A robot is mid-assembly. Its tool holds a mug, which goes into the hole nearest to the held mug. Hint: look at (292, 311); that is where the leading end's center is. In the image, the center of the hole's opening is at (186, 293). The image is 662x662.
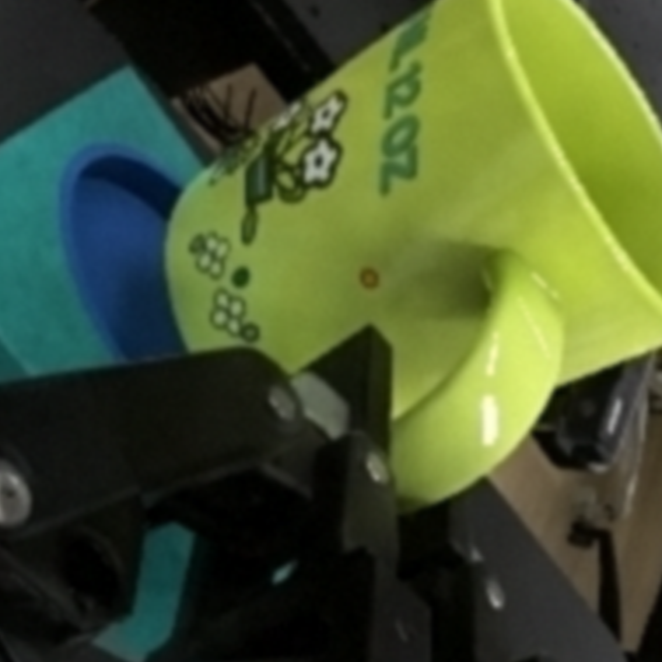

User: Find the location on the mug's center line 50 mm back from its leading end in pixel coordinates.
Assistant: (446, 225)

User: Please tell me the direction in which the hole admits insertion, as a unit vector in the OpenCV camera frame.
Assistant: [-0.81, 0.41, 0.42]

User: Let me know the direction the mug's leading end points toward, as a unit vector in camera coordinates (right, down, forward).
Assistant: [-0.67, 0.33, 0.66]

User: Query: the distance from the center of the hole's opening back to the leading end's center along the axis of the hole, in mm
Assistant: 23.8 mm

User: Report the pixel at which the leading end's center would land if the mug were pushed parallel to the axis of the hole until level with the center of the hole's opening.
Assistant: (220, 351)

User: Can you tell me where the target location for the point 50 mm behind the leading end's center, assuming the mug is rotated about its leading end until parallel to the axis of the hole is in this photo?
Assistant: (463, 219)

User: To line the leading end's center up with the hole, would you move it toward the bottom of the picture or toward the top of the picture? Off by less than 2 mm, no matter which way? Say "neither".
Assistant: Up

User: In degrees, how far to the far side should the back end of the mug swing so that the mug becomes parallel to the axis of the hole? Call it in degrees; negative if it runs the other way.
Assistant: 17

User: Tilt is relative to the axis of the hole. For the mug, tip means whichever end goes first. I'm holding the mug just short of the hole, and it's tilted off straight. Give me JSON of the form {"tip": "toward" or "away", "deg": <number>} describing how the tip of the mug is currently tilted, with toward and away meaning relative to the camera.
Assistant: {"tip": "away", "deg": 17}

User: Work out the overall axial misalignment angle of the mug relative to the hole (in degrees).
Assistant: 17°
